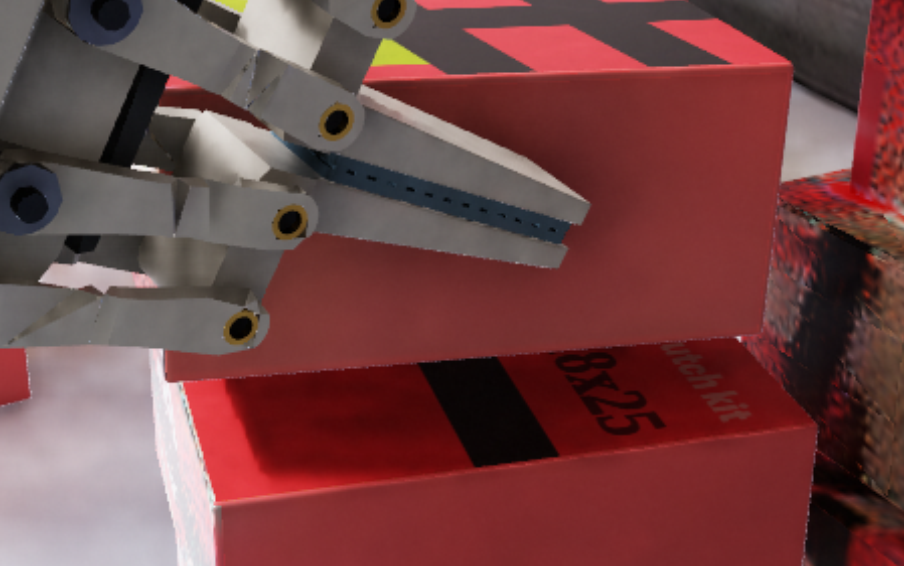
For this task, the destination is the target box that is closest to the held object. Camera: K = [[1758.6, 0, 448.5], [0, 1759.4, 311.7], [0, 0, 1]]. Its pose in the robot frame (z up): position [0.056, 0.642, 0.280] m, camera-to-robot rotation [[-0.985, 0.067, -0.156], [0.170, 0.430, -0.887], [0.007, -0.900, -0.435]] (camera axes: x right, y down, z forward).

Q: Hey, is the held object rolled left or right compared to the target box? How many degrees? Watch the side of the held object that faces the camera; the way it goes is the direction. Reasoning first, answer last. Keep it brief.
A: Across its leading end, its midline runs from [128, 268] to [654, 234]
Matched to the target box, that would run from [128, 267] to [655, 234]
So it's rolled about 1° right
=> 1° right
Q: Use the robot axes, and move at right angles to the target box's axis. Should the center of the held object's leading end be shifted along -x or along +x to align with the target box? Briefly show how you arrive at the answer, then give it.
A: Move right ≈ 10.0 mm, along [-0.99, 0.16, 0.00]
Move to the far side ≈ -13.6 mm, along [-0.16, -0.99, 0.00]
x: 10.0 × -0.99 + -13.6 × -0.16 = -7.7 mm
=> -x
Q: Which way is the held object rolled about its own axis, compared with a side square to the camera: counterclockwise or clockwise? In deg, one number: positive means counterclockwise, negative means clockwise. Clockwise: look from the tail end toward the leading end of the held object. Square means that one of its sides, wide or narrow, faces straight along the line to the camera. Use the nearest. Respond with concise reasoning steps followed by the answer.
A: Across its leading end, its midline runs from [128, 268] to [654, 234]
Square to the camera, that would run from [130, 241] to [672, 258]
So it's rolled about 15° counterclockwise
=> +15
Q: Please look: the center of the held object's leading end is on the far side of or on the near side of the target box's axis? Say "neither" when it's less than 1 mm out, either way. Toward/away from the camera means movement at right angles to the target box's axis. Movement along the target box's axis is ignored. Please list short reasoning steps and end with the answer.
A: Leading end at [402, 250], target box at [448, 328]
Gap along the axis ≈ 12.3 mm
Pushed straight on, it lands at [402, 301]
Its miss has a component of 27.2 px to the far side
Scale that way ≈ 1.99 px/mm
Offset = 27.2 / 1.99 = 13.7 mm
=> Far side
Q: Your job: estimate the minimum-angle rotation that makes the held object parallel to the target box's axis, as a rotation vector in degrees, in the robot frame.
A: [-2, 2, 0]
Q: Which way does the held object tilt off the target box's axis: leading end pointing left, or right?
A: Left
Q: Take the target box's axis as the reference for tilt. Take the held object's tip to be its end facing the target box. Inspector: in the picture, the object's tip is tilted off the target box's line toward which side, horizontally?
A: Left
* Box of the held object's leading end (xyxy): [101, 155, 764, 385]
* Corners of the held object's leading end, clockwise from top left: [101, 179], [569, 155], [764, 336], [164, 385]
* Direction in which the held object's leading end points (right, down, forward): [-0.04, 0.92, 0.39]
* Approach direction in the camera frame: [-0.01, 0.90, 0.44]
